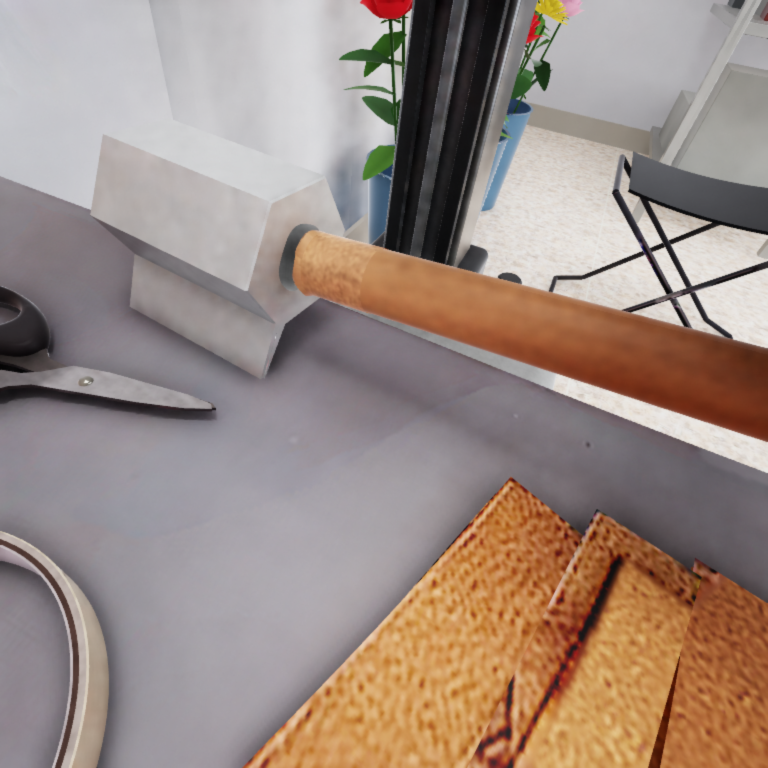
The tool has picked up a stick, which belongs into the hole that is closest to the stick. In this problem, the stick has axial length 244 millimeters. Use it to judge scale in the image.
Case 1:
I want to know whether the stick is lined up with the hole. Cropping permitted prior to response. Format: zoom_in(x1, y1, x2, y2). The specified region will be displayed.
zoom_in(280, 140, 590, 450)
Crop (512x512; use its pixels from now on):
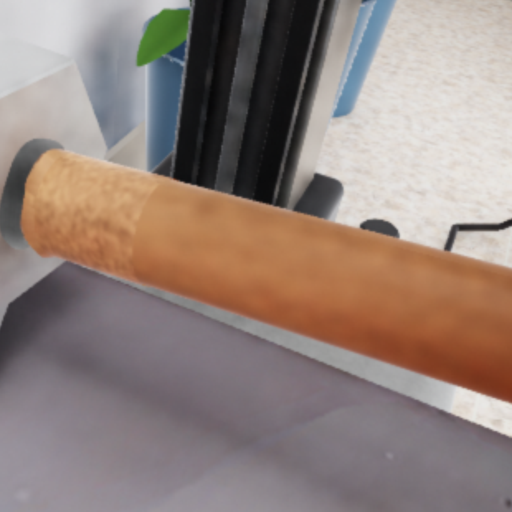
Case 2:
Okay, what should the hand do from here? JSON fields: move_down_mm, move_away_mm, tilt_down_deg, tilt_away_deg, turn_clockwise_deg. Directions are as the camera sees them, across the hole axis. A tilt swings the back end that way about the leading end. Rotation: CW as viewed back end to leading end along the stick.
{"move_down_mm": -0.3, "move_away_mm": 0.2, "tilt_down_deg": 6, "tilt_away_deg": 4, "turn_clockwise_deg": 0}
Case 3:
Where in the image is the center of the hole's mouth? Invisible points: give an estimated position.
(35, 193)
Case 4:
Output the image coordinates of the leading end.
(50, 201)
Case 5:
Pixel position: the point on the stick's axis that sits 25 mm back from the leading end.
(172, 236)
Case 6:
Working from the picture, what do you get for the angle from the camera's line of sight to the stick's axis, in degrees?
55°
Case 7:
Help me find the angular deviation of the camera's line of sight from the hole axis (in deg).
58°
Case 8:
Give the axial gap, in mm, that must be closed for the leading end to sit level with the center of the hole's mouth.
3 mm
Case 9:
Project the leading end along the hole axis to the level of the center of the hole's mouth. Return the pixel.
(34, 194)
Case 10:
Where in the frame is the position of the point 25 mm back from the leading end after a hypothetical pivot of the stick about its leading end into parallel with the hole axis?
(170, 254)
